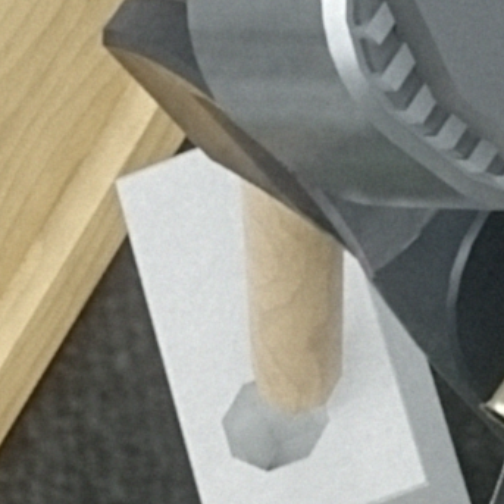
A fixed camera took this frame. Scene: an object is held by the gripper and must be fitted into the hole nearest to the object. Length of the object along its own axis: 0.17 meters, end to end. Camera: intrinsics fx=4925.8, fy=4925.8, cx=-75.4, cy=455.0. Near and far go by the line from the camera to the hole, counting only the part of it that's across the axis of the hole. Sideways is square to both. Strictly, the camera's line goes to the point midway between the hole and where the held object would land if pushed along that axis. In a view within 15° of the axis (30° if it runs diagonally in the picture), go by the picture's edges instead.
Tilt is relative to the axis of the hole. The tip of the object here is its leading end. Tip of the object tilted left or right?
Left
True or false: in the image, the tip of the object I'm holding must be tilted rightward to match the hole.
True
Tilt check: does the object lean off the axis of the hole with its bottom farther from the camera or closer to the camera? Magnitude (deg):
farther, 21°
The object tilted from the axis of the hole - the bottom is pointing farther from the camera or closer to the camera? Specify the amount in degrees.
farther, 21°
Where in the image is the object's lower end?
[296, 371]
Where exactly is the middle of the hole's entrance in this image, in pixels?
[275, 420]
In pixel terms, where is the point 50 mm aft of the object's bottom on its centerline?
[294, 268]
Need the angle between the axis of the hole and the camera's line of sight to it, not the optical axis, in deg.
31°
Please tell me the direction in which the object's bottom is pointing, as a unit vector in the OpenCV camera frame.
[0.08, 0.21, 0.98]
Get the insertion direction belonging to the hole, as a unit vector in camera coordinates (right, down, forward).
[0.35, 0.43, 0.84]
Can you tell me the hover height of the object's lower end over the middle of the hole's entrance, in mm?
8.1 mm
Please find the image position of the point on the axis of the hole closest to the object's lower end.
[255, 391]
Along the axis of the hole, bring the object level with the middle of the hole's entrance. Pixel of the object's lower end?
[315, 401]
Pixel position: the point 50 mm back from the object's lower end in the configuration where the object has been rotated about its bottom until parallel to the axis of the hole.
[168, 171]
